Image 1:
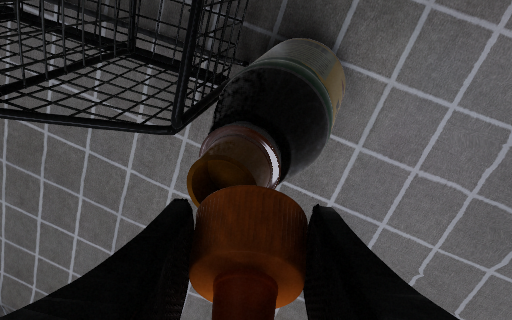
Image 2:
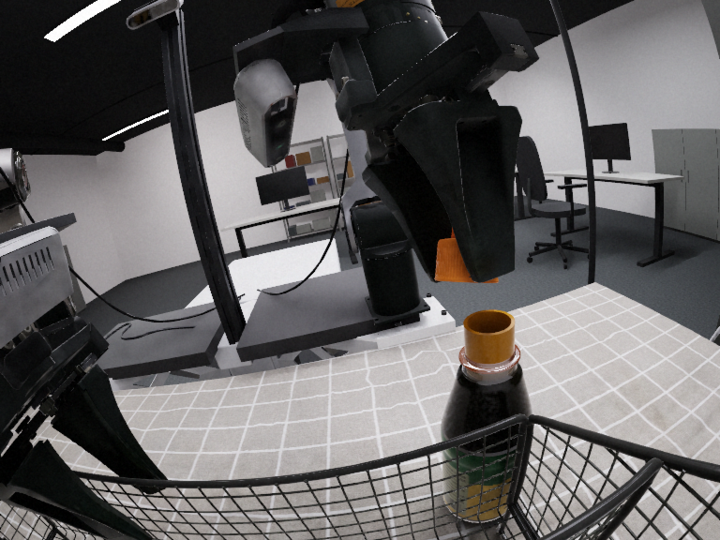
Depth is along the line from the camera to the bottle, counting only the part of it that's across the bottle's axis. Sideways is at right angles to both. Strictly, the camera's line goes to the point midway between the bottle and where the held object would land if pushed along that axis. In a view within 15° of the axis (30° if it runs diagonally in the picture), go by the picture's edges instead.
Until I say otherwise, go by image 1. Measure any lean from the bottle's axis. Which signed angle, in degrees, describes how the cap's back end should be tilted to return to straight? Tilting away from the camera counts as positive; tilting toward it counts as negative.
-11°
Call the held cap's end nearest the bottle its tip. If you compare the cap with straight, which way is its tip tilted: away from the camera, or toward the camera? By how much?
Toward the camera, 11 degrees
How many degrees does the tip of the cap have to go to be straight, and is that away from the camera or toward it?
11°, away from the camera
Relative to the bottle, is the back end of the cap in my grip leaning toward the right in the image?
Yes
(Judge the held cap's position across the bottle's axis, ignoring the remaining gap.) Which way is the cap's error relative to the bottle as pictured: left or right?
Right
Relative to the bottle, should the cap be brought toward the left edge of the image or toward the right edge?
It should be brought toward the left edge.
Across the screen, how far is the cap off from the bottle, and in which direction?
13.2 mm to the right
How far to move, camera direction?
7.6 mm away from the camera.
